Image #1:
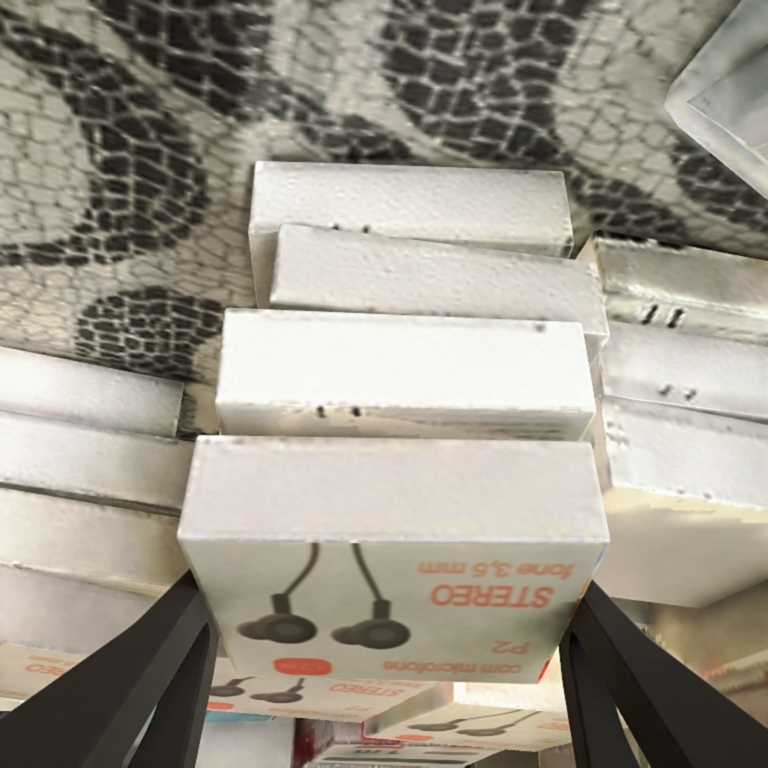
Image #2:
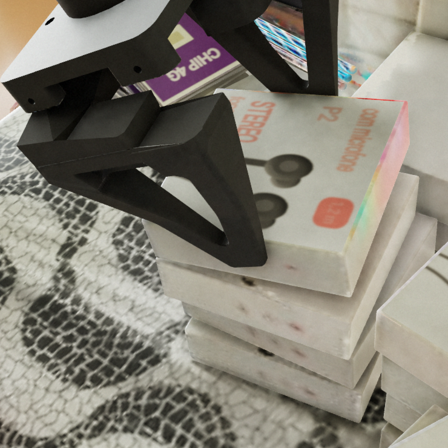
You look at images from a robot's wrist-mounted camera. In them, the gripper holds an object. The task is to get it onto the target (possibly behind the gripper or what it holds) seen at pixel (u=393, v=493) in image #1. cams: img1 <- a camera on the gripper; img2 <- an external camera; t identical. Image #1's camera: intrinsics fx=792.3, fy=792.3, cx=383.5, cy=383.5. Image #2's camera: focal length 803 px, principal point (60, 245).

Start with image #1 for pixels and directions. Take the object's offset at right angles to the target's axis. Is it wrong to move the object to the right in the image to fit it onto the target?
No

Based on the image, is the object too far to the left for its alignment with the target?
Yes

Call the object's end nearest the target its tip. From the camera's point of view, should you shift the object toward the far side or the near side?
The far side

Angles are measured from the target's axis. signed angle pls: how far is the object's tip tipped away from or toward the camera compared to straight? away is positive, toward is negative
+6°

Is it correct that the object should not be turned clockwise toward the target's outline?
No
